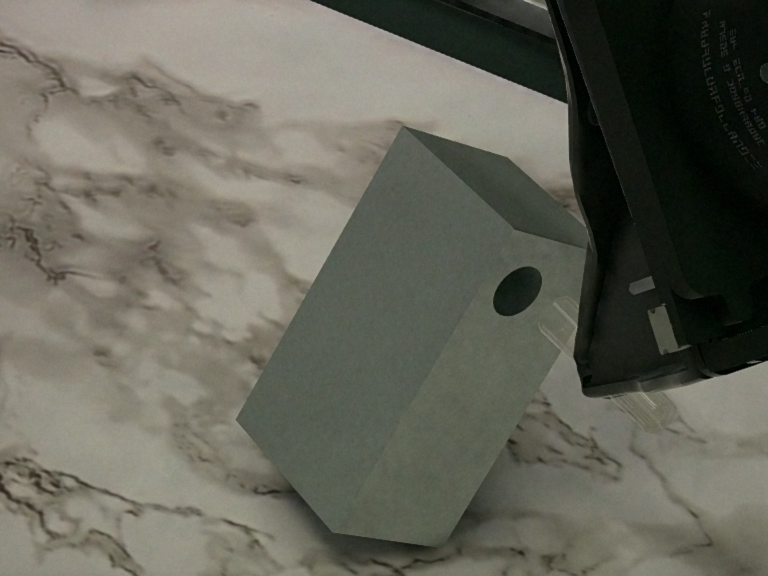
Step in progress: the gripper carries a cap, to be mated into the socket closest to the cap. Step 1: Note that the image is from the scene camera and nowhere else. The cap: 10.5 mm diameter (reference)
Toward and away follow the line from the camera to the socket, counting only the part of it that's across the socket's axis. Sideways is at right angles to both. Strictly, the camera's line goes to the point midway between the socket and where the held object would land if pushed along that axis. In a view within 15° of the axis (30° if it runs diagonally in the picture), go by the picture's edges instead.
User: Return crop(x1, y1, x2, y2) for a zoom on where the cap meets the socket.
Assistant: crop(460, 220, 620, 380)
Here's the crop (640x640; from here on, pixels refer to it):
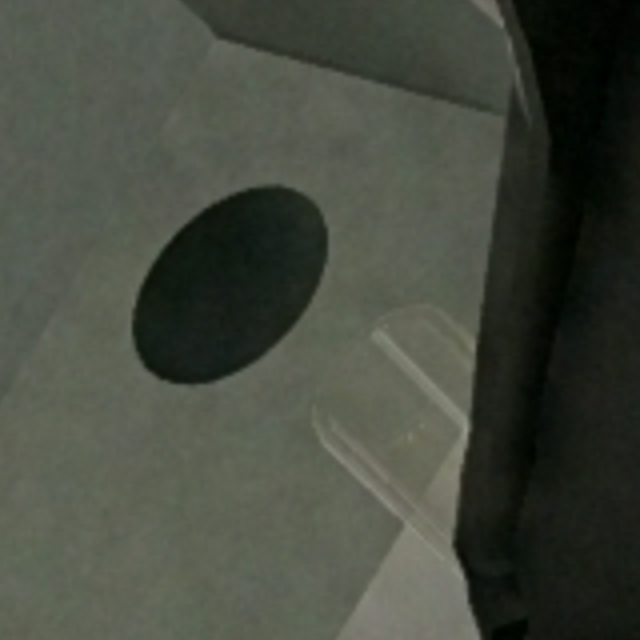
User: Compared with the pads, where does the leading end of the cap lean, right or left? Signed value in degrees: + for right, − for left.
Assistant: 0
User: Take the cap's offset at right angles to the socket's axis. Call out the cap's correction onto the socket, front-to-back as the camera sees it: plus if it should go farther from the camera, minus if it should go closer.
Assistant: -5.1 mm
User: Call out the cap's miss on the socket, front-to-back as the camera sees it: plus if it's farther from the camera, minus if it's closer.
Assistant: +5.1 mm
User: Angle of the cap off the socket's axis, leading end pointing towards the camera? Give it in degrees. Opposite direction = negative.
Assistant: 1
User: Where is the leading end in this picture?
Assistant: (387, 378)
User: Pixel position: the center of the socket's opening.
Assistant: (230, 286)
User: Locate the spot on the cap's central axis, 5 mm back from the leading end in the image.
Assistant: (436, 427)
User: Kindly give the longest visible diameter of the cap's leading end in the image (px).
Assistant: 182
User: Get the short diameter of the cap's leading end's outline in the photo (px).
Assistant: 111
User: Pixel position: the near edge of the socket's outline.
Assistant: (175, 233)
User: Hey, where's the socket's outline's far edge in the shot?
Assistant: (284, 337)
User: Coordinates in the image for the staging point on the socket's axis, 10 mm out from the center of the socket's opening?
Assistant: (328, 379)
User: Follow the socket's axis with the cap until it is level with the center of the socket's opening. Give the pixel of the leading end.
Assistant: (298, 295)
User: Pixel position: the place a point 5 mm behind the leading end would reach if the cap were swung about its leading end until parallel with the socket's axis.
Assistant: (436, 425)
